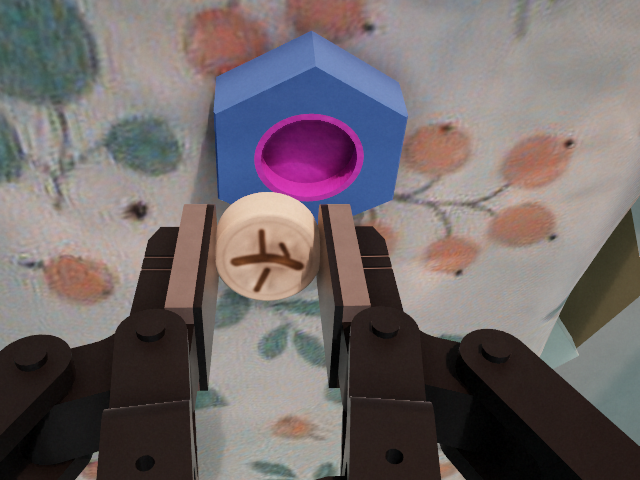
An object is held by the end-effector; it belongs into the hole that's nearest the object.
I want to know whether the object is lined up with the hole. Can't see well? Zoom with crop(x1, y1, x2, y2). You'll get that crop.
crop(100, 100, 450, 450)
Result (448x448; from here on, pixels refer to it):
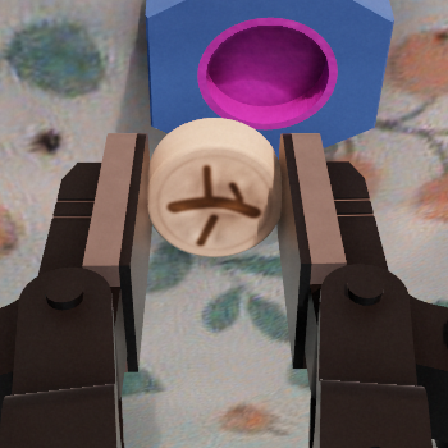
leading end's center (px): (214, 173)
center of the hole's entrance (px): (267, 76)
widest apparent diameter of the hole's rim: 123 px
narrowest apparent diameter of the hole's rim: 98 px
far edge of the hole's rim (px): (269, 123)
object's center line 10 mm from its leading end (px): (214, 204)
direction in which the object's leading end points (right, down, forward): [-0.07, -0.54, 0.84]
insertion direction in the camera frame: [-0.07, -0.70, 0.72]
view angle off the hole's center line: 38°
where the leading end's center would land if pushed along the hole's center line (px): (213, 71)
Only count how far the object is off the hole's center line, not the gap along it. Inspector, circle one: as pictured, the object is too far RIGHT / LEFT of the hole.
Left
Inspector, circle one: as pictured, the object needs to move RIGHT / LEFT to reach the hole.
Right
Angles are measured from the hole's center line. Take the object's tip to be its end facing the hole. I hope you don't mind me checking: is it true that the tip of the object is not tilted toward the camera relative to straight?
Yes
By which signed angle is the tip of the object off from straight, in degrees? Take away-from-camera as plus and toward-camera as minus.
+12°
